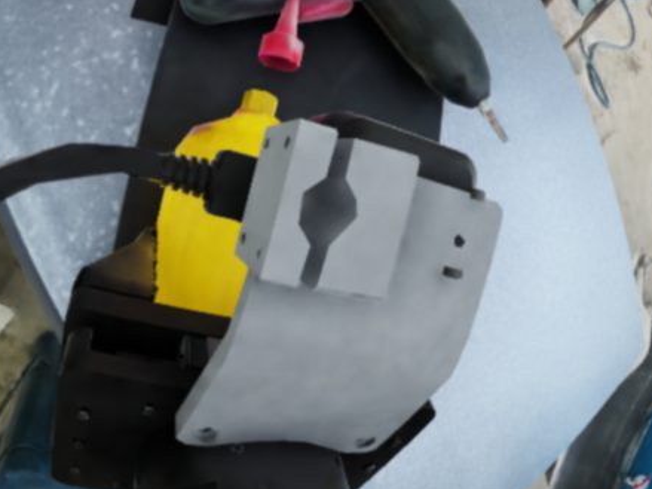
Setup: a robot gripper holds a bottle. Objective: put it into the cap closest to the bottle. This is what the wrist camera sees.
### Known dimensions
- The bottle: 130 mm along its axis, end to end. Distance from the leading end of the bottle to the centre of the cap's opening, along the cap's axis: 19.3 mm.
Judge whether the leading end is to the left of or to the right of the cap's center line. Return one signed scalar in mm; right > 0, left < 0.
-3.4

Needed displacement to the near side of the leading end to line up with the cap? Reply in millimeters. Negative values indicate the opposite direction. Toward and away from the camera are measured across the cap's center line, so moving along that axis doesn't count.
-4.1

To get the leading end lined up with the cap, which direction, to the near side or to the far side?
far side

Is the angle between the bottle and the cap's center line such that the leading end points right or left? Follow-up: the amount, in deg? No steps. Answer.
left, 1 deg

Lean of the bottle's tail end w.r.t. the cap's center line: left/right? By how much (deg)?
right, 1 deg

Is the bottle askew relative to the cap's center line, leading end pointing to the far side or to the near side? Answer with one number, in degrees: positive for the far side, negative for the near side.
8

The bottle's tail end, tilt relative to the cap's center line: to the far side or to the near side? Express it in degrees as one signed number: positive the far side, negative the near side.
-8

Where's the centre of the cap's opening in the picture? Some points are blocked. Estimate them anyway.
(278, 62)

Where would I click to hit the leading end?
(261, 97)

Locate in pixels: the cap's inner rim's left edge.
(260, 58)

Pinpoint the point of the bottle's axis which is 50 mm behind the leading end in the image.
(233, 204)

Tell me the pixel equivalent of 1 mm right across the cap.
2.2

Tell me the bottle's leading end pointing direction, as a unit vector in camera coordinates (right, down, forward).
[0.24, -0.95, 0.20]

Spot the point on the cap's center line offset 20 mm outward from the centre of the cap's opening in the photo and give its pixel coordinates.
(267, 102)

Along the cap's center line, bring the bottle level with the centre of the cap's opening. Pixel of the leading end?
(271, 58)
